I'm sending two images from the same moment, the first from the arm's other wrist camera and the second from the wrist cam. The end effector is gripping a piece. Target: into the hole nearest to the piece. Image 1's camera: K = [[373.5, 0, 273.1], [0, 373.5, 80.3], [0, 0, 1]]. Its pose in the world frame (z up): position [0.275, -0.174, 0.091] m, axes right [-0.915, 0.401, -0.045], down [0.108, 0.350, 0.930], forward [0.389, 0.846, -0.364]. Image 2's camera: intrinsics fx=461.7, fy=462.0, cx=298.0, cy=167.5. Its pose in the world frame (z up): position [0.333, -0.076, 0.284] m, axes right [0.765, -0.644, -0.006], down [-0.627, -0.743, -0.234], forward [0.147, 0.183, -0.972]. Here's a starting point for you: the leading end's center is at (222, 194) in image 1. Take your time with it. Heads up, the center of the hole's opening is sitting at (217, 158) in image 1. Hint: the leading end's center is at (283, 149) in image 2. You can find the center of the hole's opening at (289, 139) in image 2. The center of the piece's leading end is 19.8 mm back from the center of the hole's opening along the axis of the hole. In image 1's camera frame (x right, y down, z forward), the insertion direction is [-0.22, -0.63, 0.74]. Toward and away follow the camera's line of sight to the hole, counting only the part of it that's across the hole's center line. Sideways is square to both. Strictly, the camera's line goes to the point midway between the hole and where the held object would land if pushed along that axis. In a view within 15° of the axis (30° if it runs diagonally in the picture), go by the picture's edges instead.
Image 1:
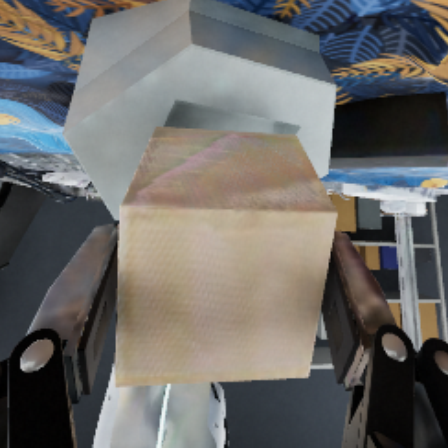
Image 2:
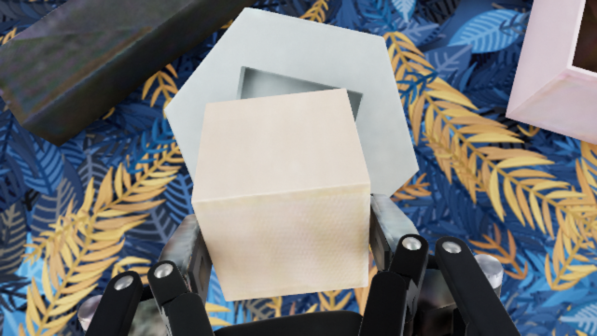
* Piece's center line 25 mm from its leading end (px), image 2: (285, 187)
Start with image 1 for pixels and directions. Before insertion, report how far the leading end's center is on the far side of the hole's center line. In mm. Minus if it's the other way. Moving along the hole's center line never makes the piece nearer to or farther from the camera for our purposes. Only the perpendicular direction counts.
0
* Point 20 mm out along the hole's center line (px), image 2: (283, 150)
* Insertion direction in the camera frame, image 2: [0.12, -0.30, 0.95]
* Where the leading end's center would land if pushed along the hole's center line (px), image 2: (289, 139)
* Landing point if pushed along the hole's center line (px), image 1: (217, 158)
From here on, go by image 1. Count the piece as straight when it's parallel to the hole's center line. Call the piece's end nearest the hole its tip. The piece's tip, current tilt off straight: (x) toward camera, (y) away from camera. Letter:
y
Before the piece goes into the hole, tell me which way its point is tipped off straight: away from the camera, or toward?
Away
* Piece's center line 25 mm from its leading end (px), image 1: (222, 230)
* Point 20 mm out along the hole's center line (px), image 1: (221, 194)
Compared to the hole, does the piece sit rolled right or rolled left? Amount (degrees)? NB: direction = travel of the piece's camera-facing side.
16.1° left
